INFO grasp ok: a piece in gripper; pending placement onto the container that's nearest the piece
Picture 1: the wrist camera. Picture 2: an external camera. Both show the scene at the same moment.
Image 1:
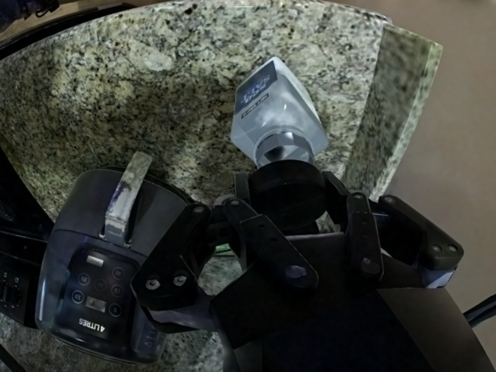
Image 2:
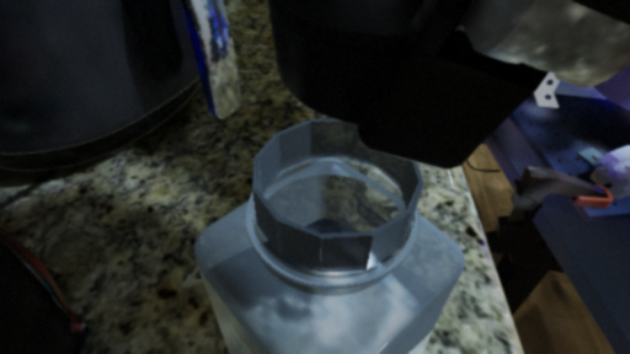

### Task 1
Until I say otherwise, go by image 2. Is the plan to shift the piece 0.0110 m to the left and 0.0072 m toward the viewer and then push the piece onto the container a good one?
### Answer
Not yet. Swing the piece's tail end 5° to the right and 4° away from the viewer, pivoting on its leading end. Then make that move, and push it straight on.
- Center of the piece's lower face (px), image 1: (284, 187)
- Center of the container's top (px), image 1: (286, 167)
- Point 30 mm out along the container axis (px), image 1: (290, 194)
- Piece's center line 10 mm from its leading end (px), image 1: (286, 199)
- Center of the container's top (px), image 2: (336, 169)
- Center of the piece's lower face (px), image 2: (392, 52)
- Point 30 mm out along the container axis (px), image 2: (343, 79)
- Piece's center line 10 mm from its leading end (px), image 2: (395, 12)
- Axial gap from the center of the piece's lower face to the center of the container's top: 0.0341 m
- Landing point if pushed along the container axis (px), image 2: (375, 157)
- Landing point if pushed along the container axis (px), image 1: (280, 156)

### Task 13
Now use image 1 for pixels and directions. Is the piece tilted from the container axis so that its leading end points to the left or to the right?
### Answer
Left
